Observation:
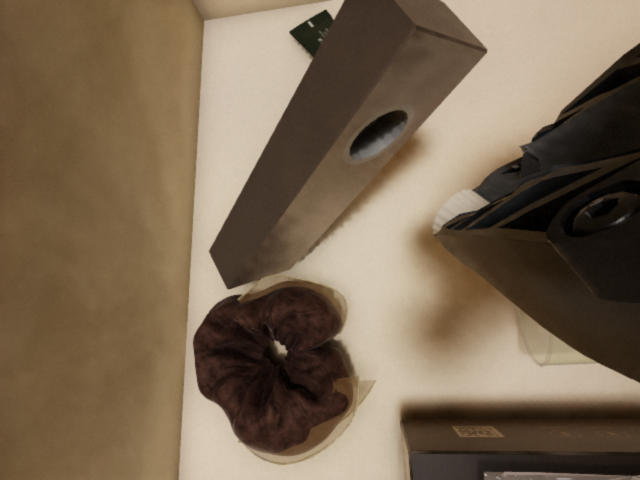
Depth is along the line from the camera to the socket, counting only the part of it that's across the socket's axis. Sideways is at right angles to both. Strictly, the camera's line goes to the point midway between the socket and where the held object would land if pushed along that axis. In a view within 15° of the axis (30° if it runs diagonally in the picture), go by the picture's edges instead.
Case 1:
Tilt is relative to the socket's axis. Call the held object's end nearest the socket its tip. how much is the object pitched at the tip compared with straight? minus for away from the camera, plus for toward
-21°

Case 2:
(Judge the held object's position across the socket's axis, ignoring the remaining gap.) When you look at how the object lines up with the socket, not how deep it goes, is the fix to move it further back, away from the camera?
No

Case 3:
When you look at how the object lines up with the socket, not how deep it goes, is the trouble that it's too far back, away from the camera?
Yes

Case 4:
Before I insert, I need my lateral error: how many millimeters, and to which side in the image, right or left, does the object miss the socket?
4 mm, right

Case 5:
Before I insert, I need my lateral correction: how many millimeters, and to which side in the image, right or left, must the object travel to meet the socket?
4 mm, left

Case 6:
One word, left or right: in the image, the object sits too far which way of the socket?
right

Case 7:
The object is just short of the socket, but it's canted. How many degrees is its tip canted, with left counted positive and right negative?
+16°

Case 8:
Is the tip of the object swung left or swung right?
It's swung left.
